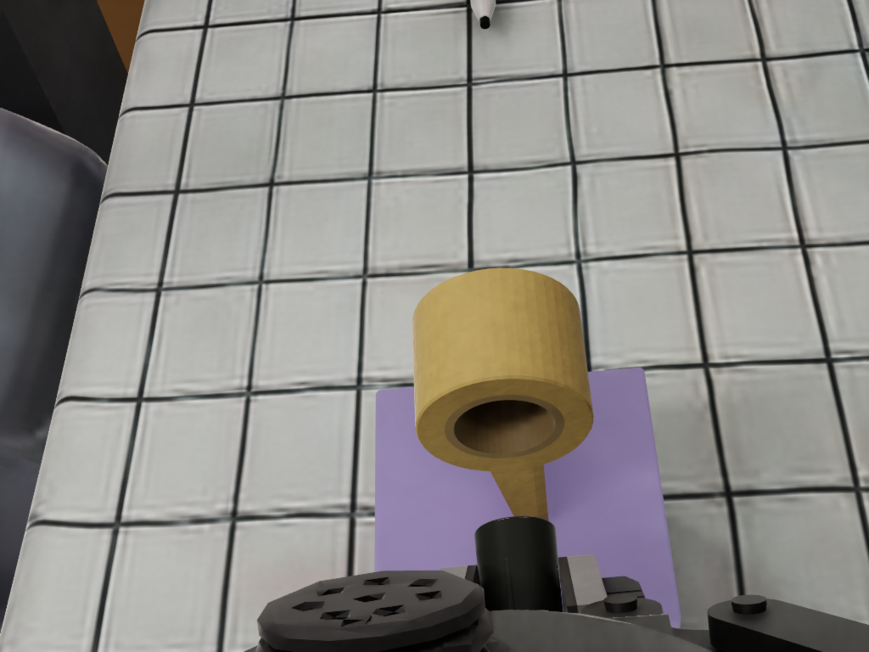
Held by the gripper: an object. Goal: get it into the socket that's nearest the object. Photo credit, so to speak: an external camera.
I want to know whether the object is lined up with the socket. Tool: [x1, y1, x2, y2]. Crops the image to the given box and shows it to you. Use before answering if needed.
[290, 310, 600, 620]
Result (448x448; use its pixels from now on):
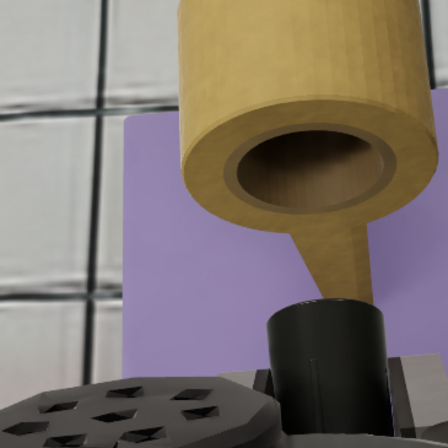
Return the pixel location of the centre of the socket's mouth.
(309, 170)
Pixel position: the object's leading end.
(325, 320)
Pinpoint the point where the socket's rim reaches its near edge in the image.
(306, 130)
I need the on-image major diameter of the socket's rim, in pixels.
147 px
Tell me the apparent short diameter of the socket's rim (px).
77 px
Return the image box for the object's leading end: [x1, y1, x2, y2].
[266, 297, 384, 342]
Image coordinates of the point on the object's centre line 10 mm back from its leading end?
(331, 392)
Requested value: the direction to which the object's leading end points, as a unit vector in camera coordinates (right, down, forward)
[-0.05, -0.85, 0.52]
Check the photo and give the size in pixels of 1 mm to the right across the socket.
7.0
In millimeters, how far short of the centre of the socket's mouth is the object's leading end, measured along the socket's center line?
25 mm
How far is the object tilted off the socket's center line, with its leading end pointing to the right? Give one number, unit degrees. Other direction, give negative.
0
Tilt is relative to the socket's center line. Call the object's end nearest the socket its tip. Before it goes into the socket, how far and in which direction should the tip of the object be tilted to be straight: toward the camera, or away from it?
5° away from the camera
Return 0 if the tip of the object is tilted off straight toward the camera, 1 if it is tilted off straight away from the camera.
0
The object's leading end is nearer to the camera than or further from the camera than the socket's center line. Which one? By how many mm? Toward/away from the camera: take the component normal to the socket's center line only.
Nearer, 3 mm
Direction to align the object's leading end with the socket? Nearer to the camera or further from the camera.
Further
